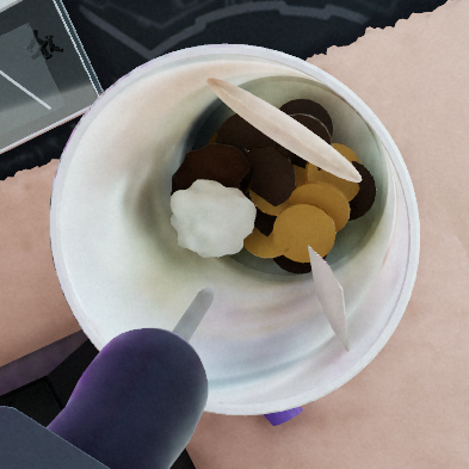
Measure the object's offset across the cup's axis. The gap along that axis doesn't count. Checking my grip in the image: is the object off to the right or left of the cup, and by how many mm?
Left, 1.0 mm
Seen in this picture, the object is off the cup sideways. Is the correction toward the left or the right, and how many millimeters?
Toward the right, 1.0 mm
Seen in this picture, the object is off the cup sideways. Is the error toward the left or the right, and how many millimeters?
Toward the left, 1.0 mm
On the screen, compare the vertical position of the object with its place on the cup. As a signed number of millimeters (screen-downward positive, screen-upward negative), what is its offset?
+10.1 mm
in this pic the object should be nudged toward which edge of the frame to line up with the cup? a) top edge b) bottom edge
a
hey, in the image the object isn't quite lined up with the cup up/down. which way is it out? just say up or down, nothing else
down
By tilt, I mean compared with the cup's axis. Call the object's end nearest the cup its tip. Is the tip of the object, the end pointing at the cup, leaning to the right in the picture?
No
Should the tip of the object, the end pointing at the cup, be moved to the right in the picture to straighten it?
Yes
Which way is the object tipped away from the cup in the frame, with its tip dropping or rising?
rising
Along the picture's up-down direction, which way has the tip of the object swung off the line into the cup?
Upward
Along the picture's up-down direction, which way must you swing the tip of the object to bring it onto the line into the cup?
Downward
